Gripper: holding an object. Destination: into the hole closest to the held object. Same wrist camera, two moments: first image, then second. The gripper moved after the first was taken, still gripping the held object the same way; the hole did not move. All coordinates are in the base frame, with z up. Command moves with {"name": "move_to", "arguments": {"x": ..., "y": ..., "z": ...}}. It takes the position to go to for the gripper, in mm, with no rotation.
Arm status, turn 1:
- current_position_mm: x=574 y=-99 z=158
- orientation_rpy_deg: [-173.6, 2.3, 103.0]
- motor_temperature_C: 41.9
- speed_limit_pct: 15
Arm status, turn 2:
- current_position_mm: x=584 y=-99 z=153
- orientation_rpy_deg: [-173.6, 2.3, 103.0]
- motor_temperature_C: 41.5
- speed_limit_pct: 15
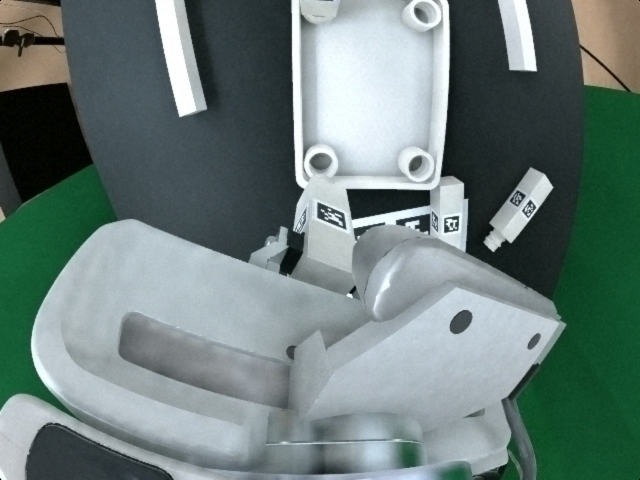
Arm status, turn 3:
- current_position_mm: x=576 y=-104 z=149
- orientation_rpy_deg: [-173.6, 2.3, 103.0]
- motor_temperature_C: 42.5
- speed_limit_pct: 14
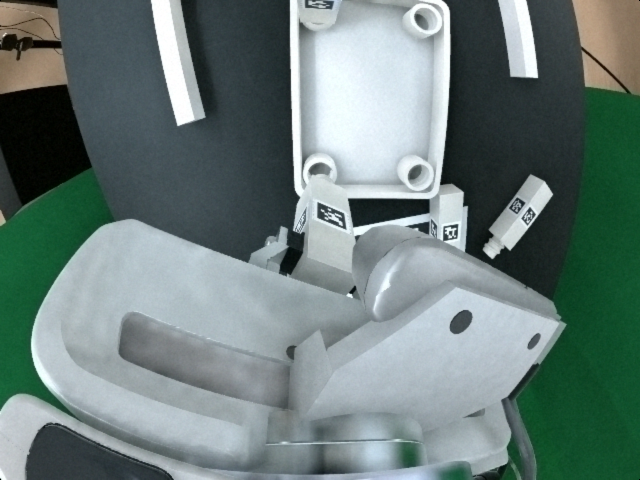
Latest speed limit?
14%
